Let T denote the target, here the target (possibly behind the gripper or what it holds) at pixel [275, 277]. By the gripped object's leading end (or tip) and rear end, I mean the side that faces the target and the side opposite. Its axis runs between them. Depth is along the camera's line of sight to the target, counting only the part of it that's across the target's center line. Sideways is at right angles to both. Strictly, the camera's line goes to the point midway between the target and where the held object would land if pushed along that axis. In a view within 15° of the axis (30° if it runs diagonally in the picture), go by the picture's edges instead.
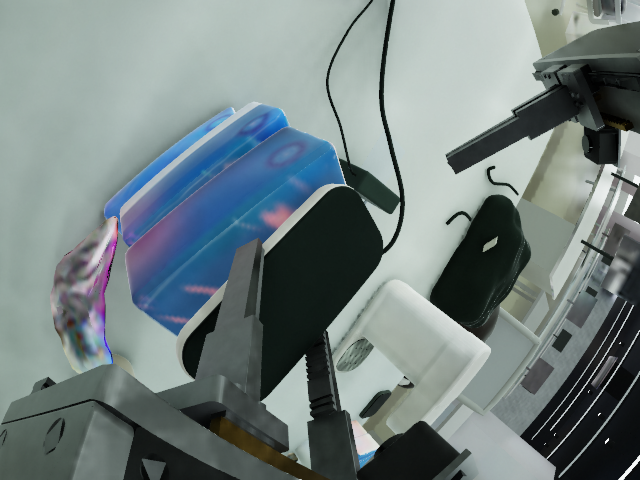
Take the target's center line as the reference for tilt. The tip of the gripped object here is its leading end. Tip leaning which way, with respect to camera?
Away from the camera.
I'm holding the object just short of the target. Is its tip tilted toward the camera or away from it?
Away from the camera.
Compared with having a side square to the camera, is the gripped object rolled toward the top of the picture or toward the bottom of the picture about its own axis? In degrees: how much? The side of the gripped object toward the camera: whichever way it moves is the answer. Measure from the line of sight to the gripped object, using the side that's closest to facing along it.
up, 16°
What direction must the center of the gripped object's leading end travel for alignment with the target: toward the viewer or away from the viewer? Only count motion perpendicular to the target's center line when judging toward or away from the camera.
away
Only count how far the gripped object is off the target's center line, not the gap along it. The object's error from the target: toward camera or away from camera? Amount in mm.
Toward camera, 8 mm.
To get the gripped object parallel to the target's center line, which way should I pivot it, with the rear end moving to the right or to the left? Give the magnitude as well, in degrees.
left, 12°
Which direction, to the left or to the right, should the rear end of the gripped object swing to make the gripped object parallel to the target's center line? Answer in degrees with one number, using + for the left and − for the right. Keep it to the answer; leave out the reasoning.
+12
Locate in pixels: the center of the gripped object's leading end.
x=284, y=291
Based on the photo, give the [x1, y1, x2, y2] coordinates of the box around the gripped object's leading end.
[160, 172, 376, 404]
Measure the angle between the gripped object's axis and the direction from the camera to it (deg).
35°
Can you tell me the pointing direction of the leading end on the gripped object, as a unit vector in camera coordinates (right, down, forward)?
[-0.59, -0.16, 0.79]
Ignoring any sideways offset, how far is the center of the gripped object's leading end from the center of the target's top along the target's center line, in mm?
20 mm
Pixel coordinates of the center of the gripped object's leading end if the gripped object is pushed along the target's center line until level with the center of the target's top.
x=267, y=271
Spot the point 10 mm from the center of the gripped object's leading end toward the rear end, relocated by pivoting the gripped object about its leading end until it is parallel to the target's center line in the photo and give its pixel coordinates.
x=293, y=302
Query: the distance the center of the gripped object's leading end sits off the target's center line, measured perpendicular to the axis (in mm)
8 mm
